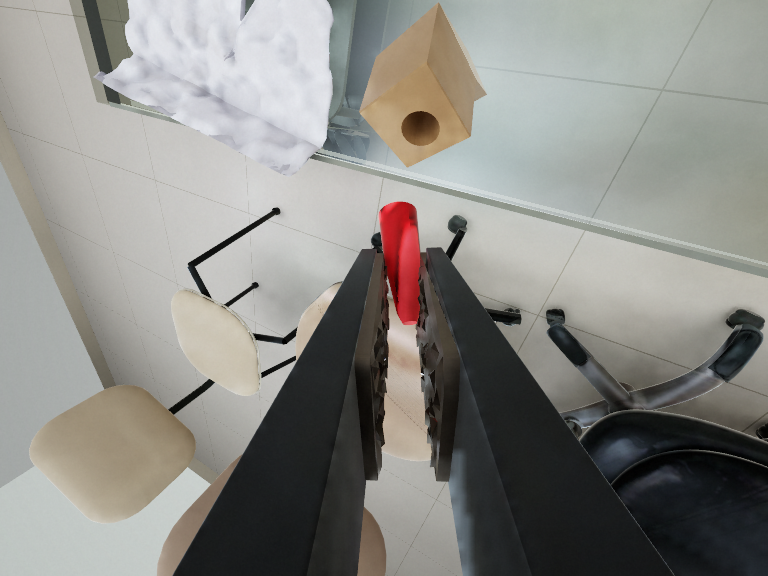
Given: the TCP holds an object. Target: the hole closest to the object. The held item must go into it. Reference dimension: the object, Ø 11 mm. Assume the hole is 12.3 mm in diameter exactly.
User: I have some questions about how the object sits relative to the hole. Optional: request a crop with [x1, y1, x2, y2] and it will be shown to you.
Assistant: [240, 70, 600, 430]
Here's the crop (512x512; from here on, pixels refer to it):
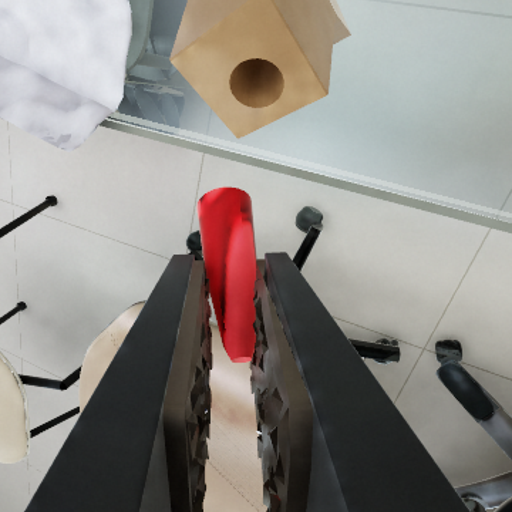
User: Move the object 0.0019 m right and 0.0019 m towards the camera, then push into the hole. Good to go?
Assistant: Not yet. Tilt the object's rear end 14° left and 2° away from the camera, pivoting on its leading end. Then make that move, and slide it straight in.
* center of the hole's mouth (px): [256, 84]
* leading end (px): [224, 205]
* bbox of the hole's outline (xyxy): [229, 58, 284, 107]
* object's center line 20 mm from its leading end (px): [234, 295]
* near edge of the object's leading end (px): [227, 186]
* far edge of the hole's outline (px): [251, 107]
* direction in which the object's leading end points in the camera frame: [-0.07, -0.91, 0.40]
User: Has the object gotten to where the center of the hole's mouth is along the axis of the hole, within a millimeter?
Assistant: no
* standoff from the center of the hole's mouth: 0.0326 m
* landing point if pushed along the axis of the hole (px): [246, 90]
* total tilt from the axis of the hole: 14°
